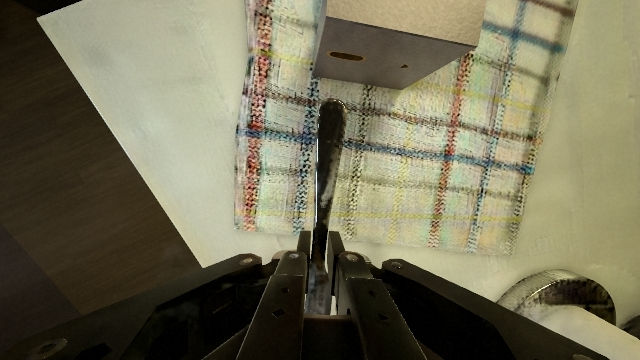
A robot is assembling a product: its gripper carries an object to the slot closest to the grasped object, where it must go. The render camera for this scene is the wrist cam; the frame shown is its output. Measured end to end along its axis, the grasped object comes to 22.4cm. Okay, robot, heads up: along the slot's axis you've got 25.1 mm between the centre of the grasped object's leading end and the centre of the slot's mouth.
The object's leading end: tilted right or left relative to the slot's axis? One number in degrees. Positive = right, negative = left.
0
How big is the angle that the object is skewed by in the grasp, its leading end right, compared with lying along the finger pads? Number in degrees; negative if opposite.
+1
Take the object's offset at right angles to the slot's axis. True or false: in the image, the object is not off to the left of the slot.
False
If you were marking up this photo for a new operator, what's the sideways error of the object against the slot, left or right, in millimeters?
Left, 5.0 mm
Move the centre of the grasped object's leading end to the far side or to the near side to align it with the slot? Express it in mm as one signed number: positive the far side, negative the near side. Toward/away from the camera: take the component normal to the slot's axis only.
+1.3
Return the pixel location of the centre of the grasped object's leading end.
(334, 98)
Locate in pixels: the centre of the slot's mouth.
(346, 56)
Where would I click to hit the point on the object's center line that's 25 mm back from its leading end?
(329, 139)
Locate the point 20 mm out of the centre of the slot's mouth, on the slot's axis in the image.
(342, 91)
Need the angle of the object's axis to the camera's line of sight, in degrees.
73
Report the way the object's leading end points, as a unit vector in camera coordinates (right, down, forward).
[0.10, -0.99, -0.12]
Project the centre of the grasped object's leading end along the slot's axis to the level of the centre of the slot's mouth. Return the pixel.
(338, 54)
